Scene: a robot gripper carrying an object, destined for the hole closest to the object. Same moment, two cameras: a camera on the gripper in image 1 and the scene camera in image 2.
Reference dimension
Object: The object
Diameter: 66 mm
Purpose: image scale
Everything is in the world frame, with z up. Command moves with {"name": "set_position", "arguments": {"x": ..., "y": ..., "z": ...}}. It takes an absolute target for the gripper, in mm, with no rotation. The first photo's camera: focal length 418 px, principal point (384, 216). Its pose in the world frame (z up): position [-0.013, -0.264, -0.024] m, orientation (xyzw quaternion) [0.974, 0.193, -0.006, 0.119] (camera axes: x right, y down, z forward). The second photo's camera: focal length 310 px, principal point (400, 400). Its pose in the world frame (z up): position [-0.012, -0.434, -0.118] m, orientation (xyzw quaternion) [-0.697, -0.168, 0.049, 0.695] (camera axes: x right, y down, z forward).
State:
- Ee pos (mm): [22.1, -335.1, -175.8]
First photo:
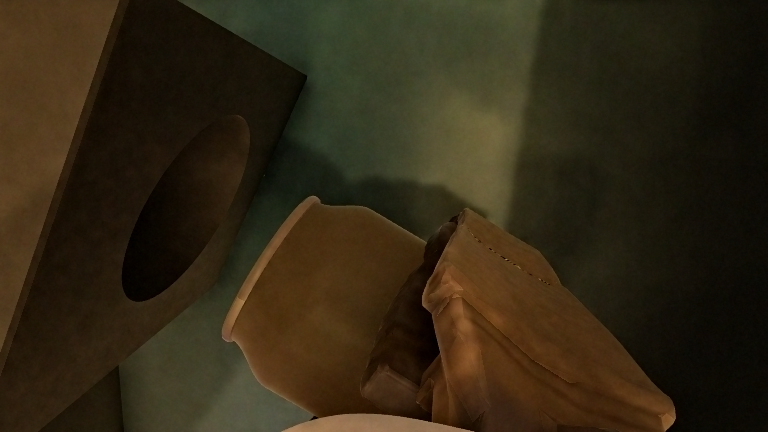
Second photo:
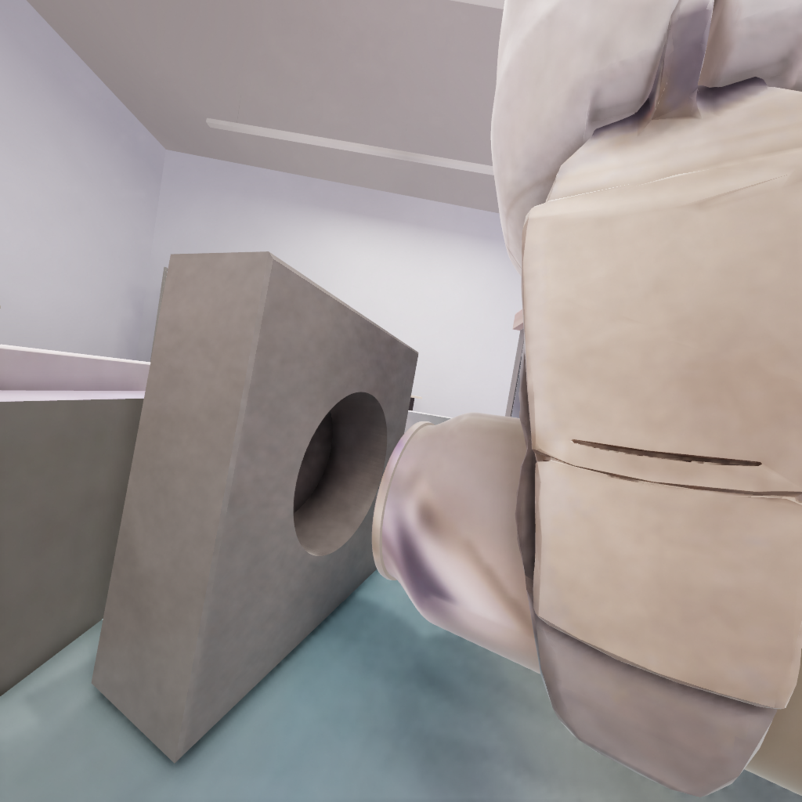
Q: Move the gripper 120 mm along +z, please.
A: {"name": "set_position", "arguments": {"x": 22.1, "y": -335.1, "z": -55.8}}
